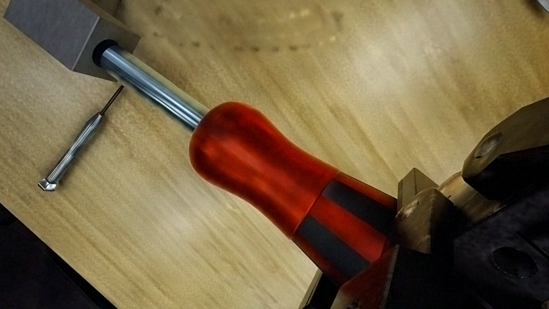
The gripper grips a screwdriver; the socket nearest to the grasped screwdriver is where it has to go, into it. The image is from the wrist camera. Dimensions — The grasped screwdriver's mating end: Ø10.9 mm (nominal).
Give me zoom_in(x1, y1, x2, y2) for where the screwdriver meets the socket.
zoom_in(60, 10, 180, 130)
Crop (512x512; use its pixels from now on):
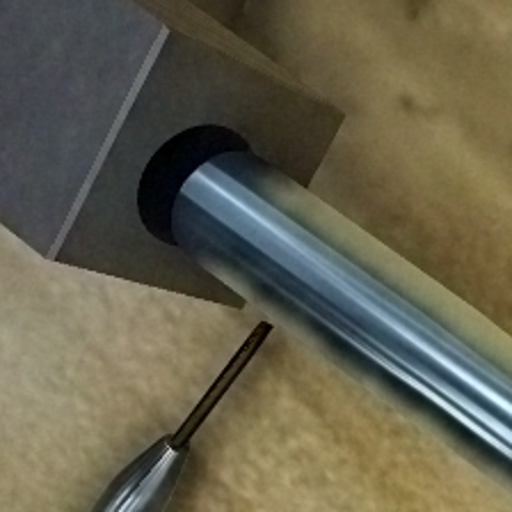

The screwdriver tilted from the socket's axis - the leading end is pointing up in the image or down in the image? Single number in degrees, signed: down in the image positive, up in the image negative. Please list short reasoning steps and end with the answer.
Leading end at (223, 206)
30 mm back along its center line: (470, 384)
If it were straight, that would be at (469, 390)
The difference has a component of 5.1 px up in the image
At about 12.07 px/mm, that's 5.1 / 12.07 = 0.4 mm
Its back end leans asin(0.4 / 30) = 1° that way, so its leading end points down in the image
Answer: 1

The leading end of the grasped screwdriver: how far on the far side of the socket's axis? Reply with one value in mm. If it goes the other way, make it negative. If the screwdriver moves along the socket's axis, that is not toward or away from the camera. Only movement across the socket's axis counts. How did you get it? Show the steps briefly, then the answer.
Leading end at (223, 206), socket at (199, 186)
Gap along the axis ≈ 1.2 mm
Pushed straight in, it lands at (214, 199)
Its miss has a component of 19.6 px away from the camera
Scale that way ≈ 9.02 px/mm
Offset = 19.6 / 9.02 = 2.2 mm
Answer: 2.2

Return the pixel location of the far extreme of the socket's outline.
(240, 217)

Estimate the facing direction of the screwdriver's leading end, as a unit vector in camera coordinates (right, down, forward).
[-0.80, -0.56, 0.23]

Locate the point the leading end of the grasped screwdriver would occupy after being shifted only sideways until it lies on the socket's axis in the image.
(208, 193)
